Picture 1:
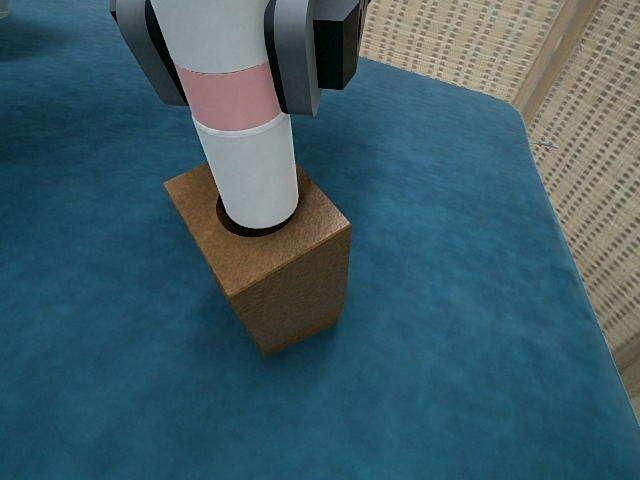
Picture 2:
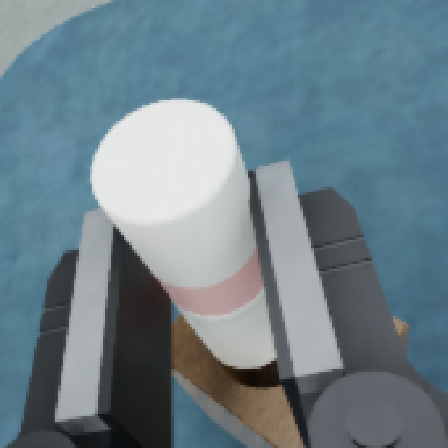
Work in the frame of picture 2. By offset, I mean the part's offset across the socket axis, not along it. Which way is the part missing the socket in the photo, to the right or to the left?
It's missing it to the left.
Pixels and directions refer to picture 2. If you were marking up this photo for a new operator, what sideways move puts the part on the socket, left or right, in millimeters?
Right, 2 mm
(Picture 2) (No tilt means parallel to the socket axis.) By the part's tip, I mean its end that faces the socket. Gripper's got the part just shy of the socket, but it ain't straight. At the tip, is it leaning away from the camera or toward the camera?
Away
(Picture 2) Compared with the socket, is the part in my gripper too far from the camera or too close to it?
It's too far from the camera.
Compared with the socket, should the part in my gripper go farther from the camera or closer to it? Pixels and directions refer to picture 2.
It should go closer to the camera.
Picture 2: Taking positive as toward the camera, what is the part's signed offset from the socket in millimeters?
-3 mm
